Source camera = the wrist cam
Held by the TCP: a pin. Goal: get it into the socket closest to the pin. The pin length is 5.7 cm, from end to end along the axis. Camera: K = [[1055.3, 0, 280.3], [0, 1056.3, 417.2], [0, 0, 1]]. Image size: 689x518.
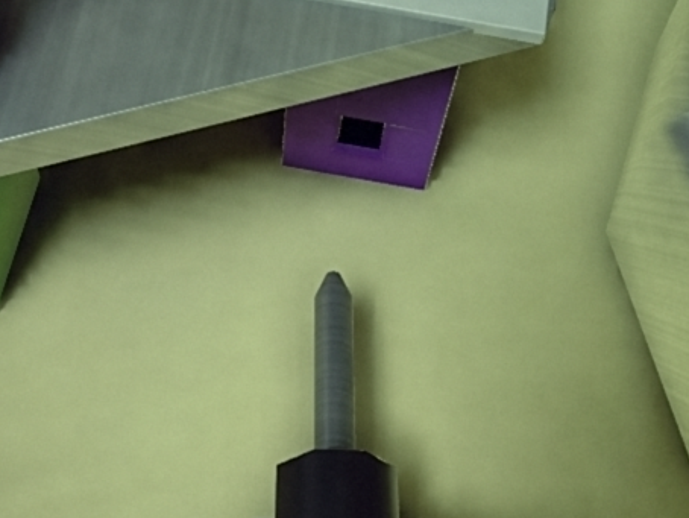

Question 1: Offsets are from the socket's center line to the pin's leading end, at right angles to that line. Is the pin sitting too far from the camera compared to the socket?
No
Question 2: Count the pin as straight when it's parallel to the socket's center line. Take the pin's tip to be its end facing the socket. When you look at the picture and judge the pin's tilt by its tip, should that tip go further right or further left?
The tip should go further right.
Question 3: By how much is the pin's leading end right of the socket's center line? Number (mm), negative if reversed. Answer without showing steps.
0.0
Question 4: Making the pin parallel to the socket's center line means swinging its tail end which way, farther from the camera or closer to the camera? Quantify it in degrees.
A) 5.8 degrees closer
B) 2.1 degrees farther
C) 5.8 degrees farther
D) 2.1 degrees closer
C
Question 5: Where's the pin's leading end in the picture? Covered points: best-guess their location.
(333, 273)
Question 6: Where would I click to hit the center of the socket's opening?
(360, 136)
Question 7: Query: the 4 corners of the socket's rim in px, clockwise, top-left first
(340, 117), (383, 125), (379, 153), (337, 146)
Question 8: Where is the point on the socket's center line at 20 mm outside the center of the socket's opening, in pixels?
(336, 253)
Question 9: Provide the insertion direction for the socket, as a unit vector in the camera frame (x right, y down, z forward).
[0.19, -0.90, 0.39]
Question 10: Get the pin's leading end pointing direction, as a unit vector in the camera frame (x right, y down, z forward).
[0.02, -0.88, 0.48]
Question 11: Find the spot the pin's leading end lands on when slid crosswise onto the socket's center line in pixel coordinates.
(330, 282)
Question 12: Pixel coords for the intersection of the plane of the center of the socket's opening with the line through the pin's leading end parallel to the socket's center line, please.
(362, 125)
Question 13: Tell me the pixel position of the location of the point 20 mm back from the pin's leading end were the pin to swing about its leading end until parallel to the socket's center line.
(305, 410)
